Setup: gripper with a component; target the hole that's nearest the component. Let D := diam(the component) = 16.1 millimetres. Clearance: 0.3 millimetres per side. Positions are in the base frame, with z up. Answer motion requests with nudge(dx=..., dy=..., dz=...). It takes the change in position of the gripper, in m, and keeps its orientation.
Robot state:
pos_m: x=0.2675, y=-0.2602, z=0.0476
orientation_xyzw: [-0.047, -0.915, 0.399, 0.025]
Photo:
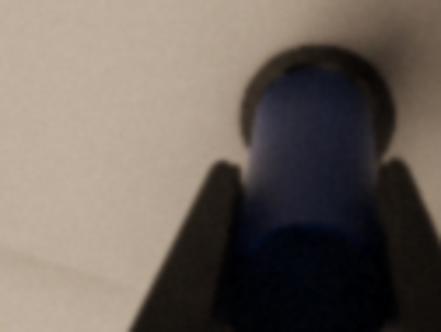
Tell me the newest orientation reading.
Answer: [-0.047, -0.915, 0.399, 0.025]
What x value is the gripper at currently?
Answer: 0.2675
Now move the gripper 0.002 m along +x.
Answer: nudge(dx=0.0020, dy=0.0000, dz=0.0000)
